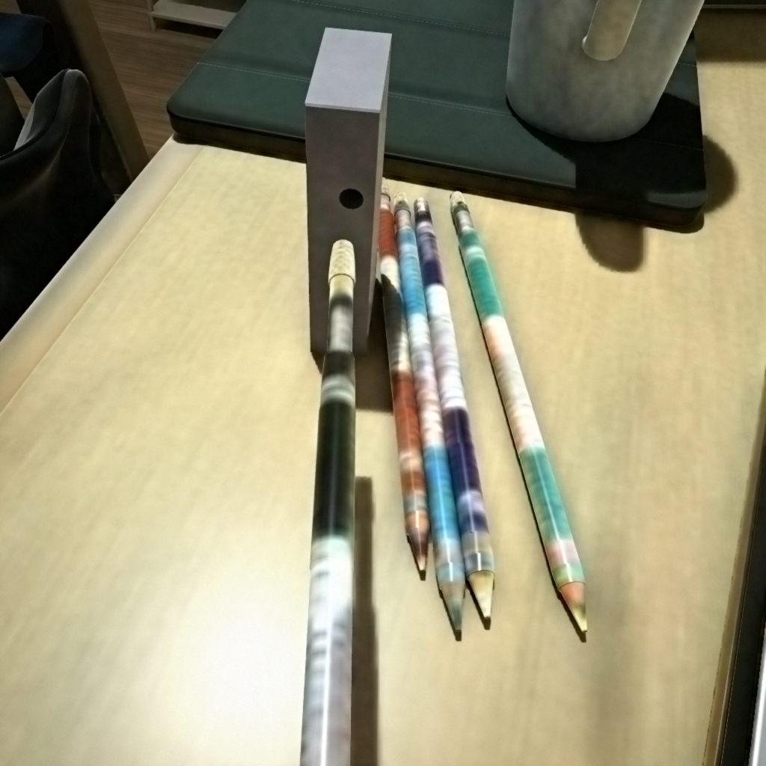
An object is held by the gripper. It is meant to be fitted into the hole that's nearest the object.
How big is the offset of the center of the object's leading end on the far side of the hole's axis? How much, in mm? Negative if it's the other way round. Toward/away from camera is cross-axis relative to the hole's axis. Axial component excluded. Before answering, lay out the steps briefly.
Leading end at (343, 247), hole at (351, 199)
Gap along the axis ≈ 31.0 mm
Pushed straight in, it lands at (355, 178)
Its miss has a component of 21.3 px towards the camera
Scale that way ≈ 2.83 px/mm
Offset = 21.3 / 2.83 = 7.5 mm
Answer: -7.5
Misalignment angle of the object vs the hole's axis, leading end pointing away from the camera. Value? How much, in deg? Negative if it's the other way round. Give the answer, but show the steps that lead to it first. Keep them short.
Leading end at (343, 247)
50 mm back along its center line: (338, 384)
If it were straight, that would be at (317, 392)
The difference has a component of 10.0 px towards the camera
At about 2.86 px/mm, that's 10.0 / 2.86 = 3.5 mm
Its back end leans asin(3.5 / 50) = 4° that way, so its leading end points away from the camera
Answer: 4
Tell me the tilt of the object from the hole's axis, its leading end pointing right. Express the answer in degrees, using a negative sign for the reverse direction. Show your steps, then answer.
Leading end at (343, 247)
50 mm back along its center line: (338, 384)
If it were straight, that would be at (317, 392)
The difference has a component of 18.7 px right
At about 4.53 px/mm, that's 18.7 / 4.53 = 4.1 mm
Its back end leans asin(4.1 / 50) = 5° that way, so its leading end points left
Answer: -5
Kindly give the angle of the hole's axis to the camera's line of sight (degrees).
37°
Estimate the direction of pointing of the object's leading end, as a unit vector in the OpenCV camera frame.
[-0.01, -0.73, 0.69]
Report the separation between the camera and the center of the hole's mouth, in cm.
23.6 cm
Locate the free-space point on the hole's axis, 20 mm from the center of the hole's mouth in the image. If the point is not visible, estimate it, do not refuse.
(343, 242)
